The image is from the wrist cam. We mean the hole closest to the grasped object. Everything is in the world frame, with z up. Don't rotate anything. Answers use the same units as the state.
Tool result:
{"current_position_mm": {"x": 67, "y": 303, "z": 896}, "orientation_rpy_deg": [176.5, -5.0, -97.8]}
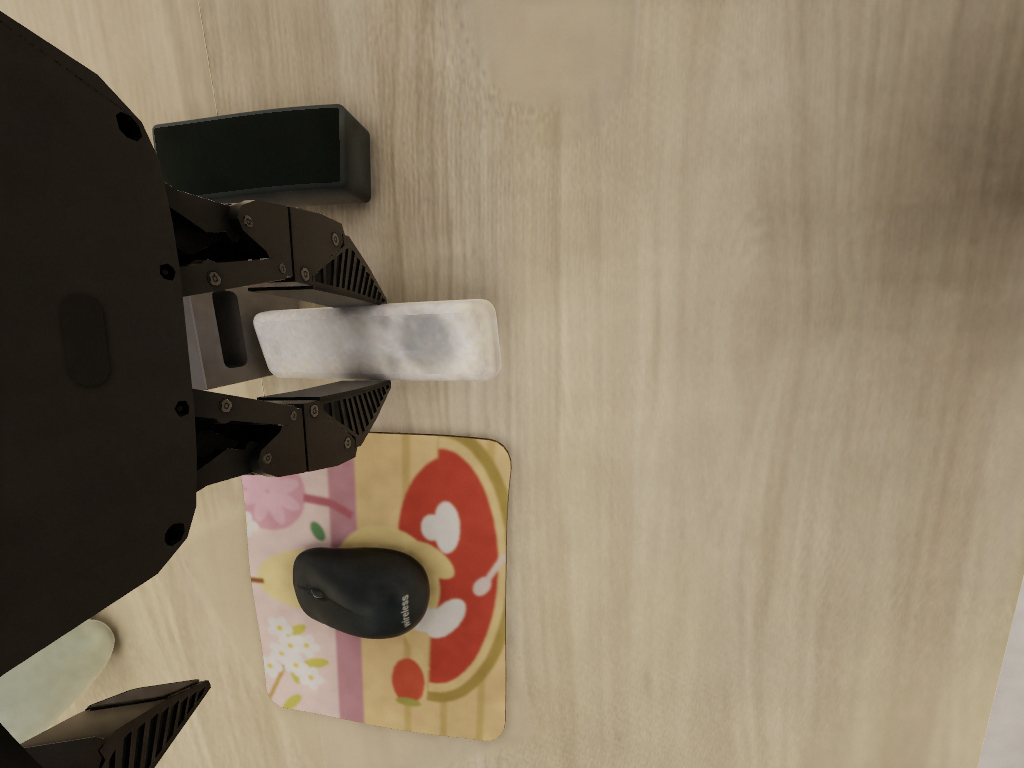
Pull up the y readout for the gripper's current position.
303 mm
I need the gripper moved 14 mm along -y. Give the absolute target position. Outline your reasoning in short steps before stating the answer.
Now at {"x": 67, "y": 303, "z": 896}
Move by {"x": 0, "y": -14, "z": 0}
x: 67 + 0 = 67
y: 303 - 14 = 289
z: 896 + 0 = 896
=> {"x": 67, "y": 289, "z": 896}
